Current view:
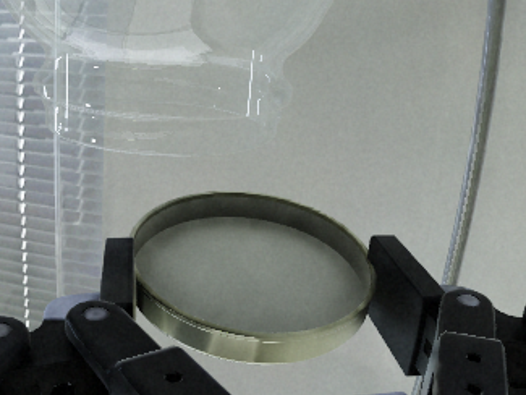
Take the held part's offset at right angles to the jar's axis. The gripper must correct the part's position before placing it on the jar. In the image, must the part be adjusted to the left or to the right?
To the left
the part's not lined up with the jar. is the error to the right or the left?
to the right
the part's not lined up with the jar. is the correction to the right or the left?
to the left
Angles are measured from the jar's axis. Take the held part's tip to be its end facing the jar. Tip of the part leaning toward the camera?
Yes
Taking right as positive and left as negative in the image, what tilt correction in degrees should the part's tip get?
-2°
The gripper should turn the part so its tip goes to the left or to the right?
So the tip goes to the left.
